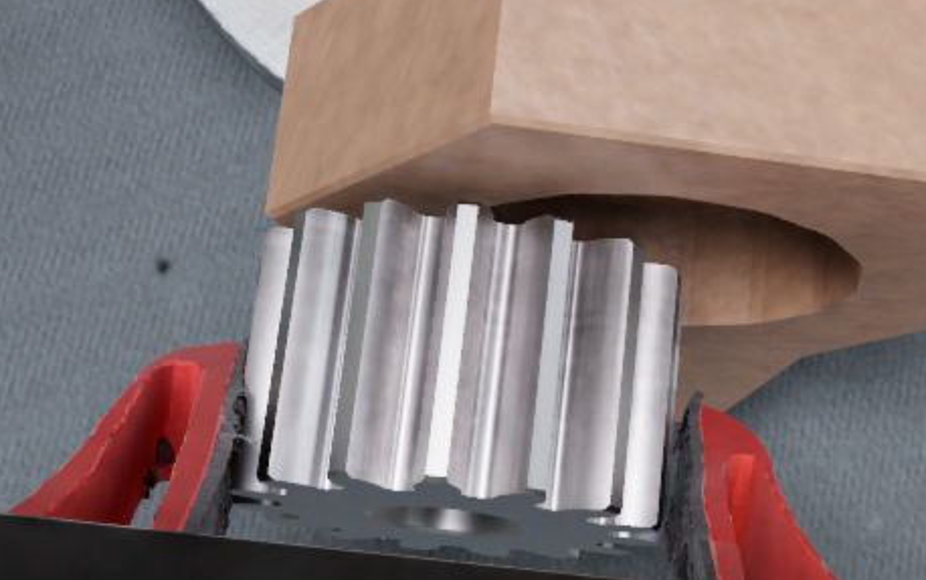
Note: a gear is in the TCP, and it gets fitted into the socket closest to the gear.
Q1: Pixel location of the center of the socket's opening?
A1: (652, 266)
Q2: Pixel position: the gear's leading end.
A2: (476, 269)
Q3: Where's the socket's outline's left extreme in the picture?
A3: (442, 246)
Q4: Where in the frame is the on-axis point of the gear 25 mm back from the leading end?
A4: (447, 515)
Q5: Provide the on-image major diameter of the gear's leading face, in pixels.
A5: 421 px
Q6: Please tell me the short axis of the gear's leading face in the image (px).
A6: 123 px
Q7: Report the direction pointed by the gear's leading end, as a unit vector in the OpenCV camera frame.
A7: [0.08, -0.95, 0.30]
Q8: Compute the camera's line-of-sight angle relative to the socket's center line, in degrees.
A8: 72°
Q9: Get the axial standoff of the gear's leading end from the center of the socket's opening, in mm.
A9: 3.1 mm
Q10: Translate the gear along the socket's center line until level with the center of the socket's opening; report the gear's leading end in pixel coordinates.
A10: (479, 241)
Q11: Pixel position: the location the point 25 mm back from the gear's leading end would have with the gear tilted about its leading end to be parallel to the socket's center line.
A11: (448, 515)
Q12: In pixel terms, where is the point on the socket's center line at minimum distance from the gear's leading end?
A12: (650, 294)
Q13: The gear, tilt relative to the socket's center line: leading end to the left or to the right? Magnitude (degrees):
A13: 0°
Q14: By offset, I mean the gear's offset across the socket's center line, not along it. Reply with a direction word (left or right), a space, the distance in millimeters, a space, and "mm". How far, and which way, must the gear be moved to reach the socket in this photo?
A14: right 17.9 mm
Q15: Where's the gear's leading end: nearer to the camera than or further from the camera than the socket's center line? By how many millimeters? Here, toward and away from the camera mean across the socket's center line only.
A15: Nearer, 3.0 mm
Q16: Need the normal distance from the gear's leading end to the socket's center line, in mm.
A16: 18.1 mm
